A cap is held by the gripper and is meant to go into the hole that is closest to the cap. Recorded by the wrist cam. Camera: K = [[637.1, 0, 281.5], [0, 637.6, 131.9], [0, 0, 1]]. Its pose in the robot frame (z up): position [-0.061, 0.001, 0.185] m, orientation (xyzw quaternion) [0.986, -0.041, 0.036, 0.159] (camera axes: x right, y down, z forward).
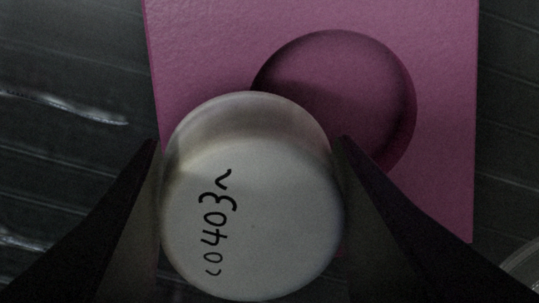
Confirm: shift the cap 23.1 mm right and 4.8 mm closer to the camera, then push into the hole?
Not yet. Swing the cap's rear end 4° closer to the camera, pivoting on its leading end. Then make that move, and push it straight in.

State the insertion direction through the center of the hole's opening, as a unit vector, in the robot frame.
[0.00, 0.00, -1.00]

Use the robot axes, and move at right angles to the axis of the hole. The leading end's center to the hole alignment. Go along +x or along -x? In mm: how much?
21.7 mm +x

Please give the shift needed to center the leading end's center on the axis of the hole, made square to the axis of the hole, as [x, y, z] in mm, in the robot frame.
[21.7, 9.5, 0.0]
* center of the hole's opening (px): (332, 116)
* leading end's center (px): (248, 170)
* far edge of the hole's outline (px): (352, 192)
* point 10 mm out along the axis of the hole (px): (338, 128)
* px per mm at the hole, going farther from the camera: 3.8
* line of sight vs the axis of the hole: 19°
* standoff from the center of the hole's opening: 6.8 mm
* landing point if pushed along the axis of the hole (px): (247, 160)
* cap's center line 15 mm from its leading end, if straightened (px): (251, 196)
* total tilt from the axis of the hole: 5°
